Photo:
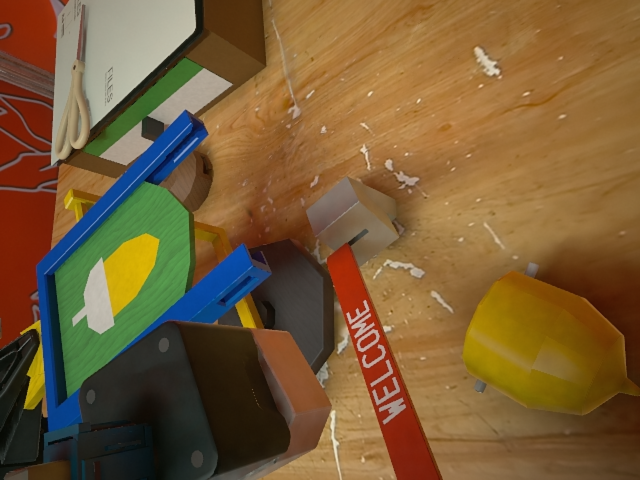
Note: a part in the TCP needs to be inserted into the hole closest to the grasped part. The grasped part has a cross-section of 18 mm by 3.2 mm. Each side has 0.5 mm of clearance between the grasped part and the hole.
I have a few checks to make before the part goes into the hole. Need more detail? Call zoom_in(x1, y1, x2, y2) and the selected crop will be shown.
zoom_in(270, 190, 430, 350)
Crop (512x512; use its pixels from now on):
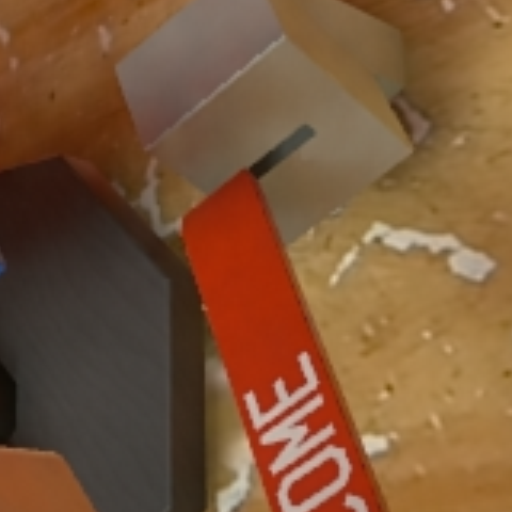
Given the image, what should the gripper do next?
Move the part 13.1 mm right. Then push it straight in.
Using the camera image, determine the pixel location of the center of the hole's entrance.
[273, 157]
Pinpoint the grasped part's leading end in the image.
[214, 193]
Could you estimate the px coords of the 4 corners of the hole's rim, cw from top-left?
[230, 182], [305, 122], [317, 132], [242, 191]
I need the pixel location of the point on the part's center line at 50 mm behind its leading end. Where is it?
[288, 397]
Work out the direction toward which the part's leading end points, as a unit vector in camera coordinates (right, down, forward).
[-0.22, -0.66, 0.72]
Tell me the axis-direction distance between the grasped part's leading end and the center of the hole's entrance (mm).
3.1 mm
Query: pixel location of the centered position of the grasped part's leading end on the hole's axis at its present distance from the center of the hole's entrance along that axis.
[278, 168]
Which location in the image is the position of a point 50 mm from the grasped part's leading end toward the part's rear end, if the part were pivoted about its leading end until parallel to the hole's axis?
[294, 394]
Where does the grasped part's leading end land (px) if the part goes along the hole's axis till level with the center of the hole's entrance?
[210, 182]
